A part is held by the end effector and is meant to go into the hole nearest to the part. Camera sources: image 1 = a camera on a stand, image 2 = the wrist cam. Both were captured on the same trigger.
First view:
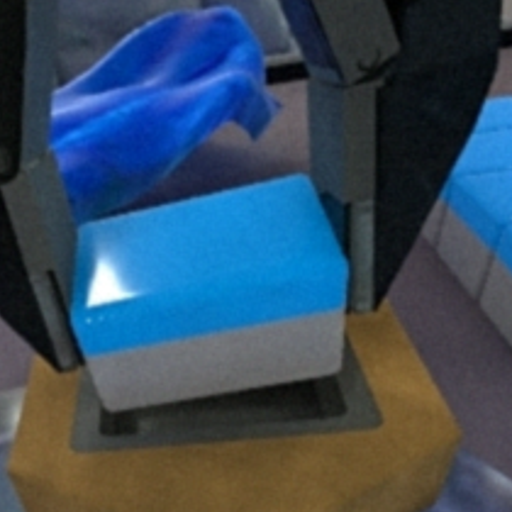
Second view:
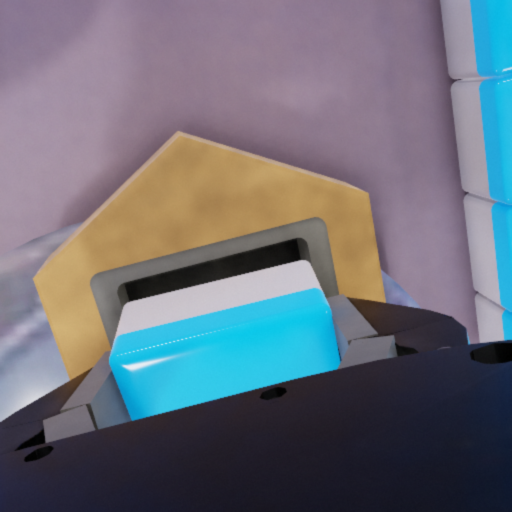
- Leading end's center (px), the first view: [211, 342]
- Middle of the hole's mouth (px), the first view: [213, 371]
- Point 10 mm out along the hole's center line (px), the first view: [212, 337]
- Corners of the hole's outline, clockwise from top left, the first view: [107, 335], [312, 314], [350, 416], [97, 437]
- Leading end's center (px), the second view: [231, 336]
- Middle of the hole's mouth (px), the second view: [228, 324]
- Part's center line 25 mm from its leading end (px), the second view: [236, 391]
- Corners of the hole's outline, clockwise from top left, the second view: [114, 285], [305, 235], [330, 359], [154, 409]
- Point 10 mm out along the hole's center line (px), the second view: [232, 338]
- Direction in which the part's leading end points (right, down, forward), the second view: [-0.09, -0.39, 0.92]
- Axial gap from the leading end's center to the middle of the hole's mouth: 8.6 mm
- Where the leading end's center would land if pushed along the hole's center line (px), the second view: [227, 324]
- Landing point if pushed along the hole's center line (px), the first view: [212, 371]
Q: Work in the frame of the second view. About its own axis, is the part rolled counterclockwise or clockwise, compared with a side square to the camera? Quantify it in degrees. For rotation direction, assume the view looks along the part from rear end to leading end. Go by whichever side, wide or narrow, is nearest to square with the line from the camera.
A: Counterclockwise, 9.0°
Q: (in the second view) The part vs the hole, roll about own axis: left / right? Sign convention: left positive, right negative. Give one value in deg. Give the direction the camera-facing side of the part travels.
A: 0.9
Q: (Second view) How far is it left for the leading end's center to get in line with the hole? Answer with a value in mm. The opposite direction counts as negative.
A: -0.2
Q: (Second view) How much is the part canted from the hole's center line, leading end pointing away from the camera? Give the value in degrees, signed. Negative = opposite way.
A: -5.9
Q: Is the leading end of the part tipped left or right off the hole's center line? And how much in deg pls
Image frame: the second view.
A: Right, 5.4°
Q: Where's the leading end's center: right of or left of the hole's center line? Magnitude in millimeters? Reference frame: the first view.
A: Left, 0.2 mm
